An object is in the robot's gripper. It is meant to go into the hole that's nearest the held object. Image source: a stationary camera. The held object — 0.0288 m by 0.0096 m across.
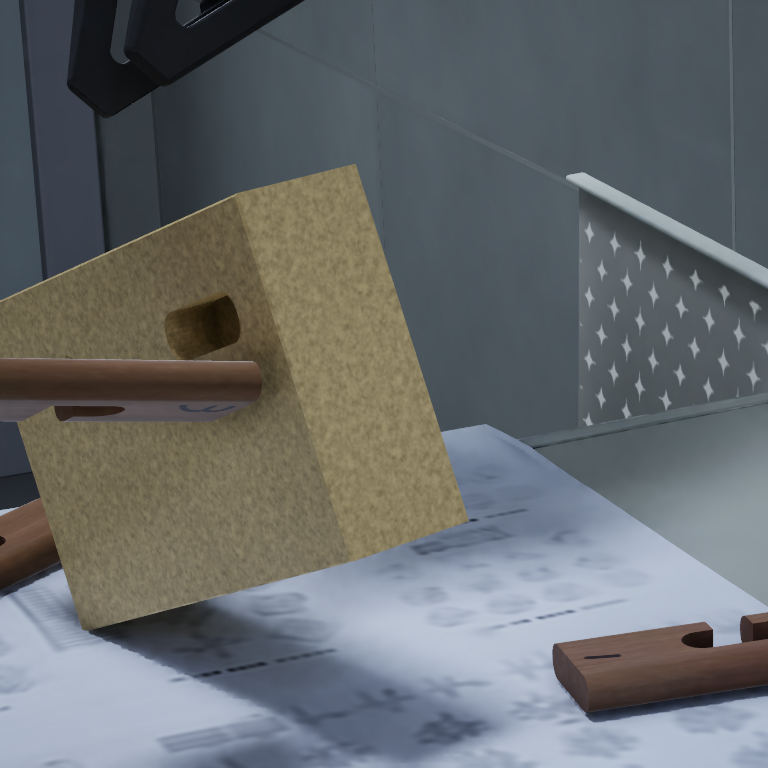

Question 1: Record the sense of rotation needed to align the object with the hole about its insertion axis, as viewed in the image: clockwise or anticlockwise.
clockwise
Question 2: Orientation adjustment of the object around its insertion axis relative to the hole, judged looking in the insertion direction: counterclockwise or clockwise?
clockwise
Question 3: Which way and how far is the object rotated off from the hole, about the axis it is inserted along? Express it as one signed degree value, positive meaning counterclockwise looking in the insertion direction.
+2°
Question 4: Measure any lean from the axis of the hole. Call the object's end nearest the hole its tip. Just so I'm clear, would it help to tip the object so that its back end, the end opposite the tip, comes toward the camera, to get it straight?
Yes
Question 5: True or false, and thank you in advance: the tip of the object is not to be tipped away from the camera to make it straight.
False
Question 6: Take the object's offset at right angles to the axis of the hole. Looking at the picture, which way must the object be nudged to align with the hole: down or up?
Up
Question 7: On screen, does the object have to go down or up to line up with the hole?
Up
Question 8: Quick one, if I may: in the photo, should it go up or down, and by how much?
Up, 16.6 mm
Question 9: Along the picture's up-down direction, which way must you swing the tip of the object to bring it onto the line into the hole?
Upward
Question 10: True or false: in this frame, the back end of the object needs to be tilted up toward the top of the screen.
False
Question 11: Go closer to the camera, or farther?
Farther.
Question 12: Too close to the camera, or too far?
Too close.
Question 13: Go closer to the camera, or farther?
Farther.
